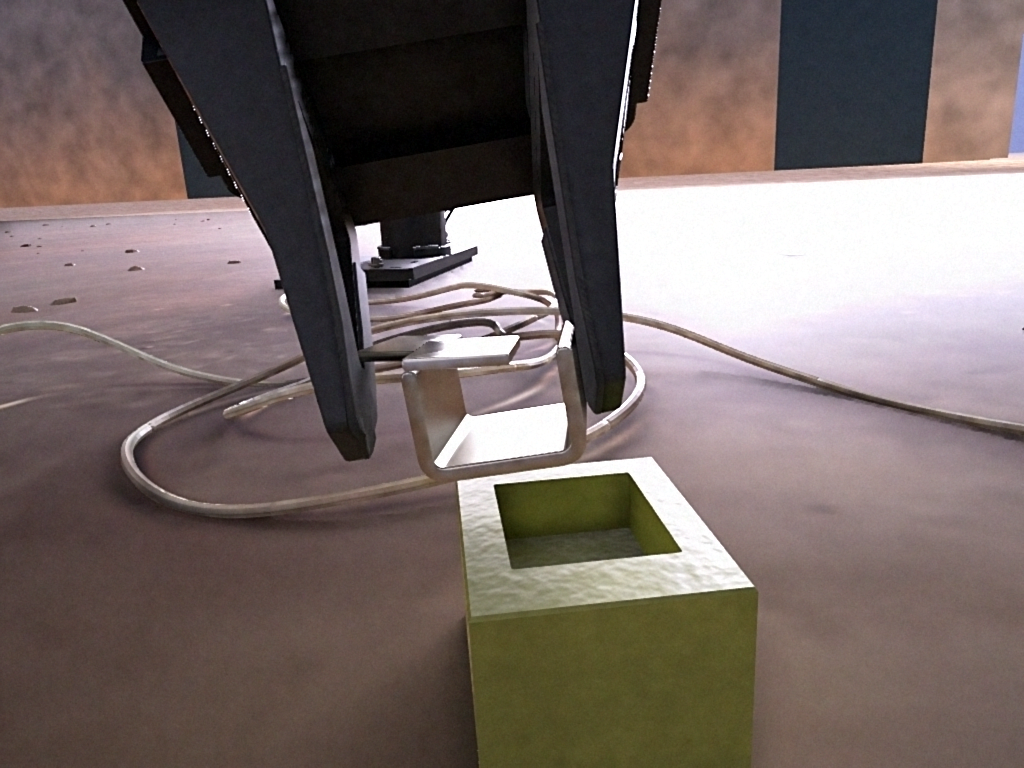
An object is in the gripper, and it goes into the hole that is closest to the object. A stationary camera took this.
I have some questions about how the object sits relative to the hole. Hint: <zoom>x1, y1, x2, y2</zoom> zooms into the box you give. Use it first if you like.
<zoom>190, 140, 750, 700</zoom>
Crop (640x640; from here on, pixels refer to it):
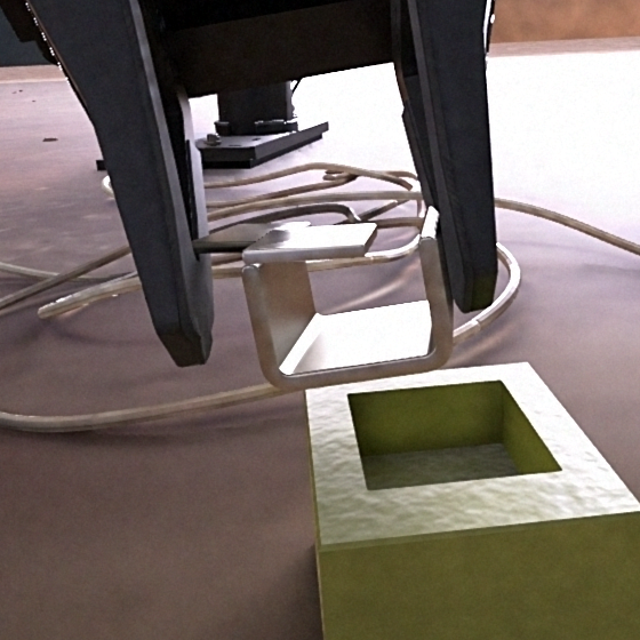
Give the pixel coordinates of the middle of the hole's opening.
(443, 428)
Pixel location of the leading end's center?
(371, 349)
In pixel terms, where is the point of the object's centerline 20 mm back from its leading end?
(347, 218)
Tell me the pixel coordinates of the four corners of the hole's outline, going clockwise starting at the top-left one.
(346, 393), (501, 379), (563, 471), (367, 491)
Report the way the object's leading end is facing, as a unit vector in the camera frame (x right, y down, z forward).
[0.18, 0.97, 0.18]
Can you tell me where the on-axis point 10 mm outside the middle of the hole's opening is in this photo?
(441, 367)
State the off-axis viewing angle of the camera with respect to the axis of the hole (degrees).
64.1°
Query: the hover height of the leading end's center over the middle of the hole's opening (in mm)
13.1 mm
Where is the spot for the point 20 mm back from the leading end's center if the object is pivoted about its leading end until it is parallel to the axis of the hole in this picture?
(364, 218)
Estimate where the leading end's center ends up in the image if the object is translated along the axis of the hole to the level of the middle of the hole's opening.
(375, 428)
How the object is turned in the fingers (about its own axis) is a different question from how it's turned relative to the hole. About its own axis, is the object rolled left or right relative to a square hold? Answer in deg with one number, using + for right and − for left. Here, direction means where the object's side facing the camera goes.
-10.0
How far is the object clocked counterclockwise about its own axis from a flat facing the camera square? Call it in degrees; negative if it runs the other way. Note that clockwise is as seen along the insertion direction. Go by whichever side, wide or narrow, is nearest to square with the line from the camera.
-8.3
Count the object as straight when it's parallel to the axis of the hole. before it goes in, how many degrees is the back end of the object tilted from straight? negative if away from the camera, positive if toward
-4.9°
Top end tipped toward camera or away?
away
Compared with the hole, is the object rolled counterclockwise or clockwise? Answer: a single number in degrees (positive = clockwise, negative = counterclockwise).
+11.4
